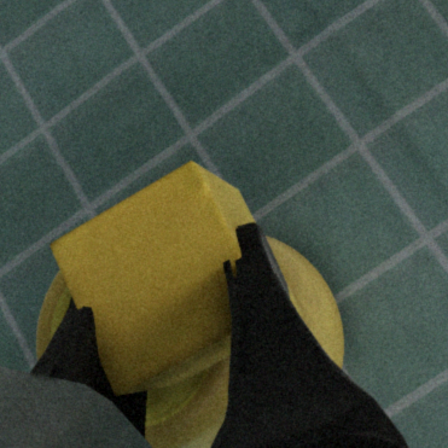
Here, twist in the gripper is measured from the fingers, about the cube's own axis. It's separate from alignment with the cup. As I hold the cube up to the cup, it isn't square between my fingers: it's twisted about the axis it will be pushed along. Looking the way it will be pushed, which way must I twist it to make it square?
Clockwise
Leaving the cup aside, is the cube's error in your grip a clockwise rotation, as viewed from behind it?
No
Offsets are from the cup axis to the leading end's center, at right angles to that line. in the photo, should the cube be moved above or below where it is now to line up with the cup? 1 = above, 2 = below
2
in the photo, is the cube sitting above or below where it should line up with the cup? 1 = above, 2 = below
1
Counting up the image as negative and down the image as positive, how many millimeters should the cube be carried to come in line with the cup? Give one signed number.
+14 mm
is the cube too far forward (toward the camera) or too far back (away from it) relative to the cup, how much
too far forward, 19 mm
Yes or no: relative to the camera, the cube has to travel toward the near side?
No
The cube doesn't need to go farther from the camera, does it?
Yes, it does.
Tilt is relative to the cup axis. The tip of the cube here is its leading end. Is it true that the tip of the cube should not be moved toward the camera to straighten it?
No
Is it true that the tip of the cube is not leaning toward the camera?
Yes
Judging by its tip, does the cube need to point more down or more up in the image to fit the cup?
down
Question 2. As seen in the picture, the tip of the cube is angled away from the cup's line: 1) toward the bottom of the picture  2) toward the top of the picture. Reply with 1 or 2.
2
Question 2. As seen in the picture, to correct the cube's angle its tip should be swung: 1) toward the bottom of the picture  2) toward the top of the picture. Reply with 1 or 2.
1
